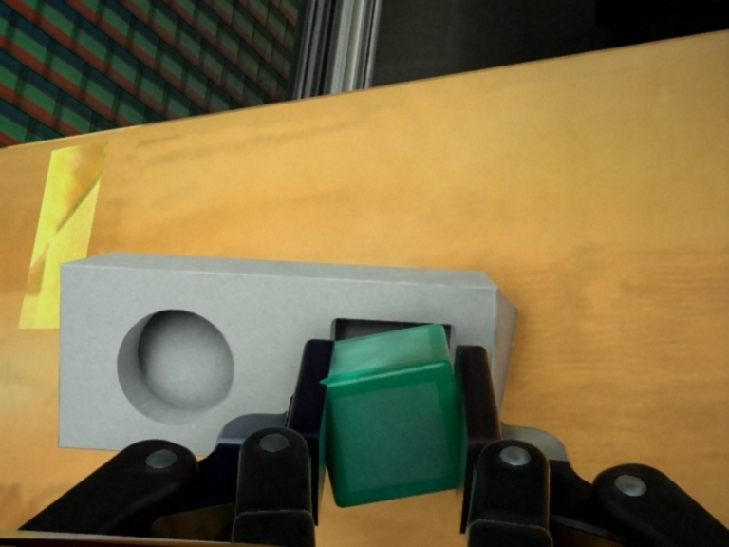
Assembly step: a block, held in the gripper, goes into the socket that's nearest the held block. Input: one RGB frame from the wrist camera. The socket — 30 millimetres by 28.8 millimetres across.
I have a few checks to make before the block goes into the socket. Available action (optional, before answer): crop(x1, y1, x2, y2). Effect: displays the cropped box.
crop(260, 210, 530, 480)
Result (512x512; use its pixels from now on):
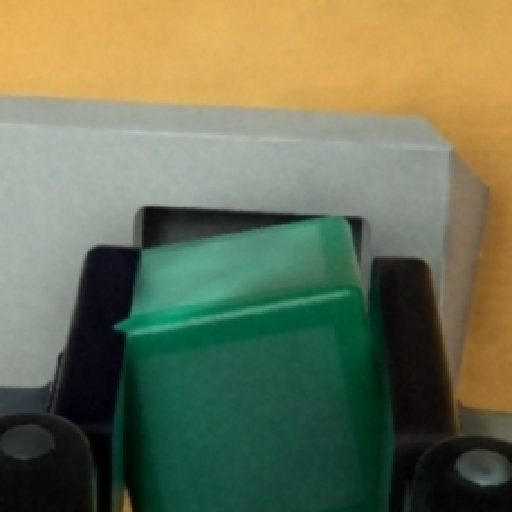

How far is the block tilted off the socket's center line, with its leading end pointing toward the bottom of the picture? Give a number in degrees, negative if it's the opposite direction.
-6

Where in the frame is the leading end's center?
(251, 338)

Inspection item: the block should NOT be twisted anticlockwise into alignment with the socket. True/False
True

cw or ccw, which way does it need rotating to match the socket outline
cw

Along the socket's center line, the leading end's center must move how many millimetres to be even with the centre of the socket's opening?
Can't tell exactly when looking along the axis: roughly 2 to 24 mm. A look from the side would settle it.

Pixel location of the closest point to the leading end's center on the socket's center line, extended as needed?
(246, 338)

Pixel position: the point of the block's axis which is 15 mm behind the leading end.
(250, 382)

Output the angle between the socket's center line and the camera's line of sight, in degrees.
13

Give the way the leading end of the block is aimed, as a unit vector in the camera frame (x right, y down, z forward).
[0.03, -0.21, 0.98]

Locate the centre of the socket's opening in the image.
(247, 323)

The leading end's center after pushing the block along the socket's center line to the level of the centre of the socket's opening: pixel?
(251, 322)

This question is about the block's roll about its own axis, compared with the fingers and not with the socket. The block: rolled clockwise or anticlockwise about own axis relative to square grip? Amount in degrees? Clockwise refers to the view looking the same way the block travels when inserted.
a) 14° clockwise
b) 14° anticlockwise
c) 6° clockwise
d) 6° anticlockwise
b

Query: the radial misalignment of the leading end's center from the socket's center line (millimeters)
0.5
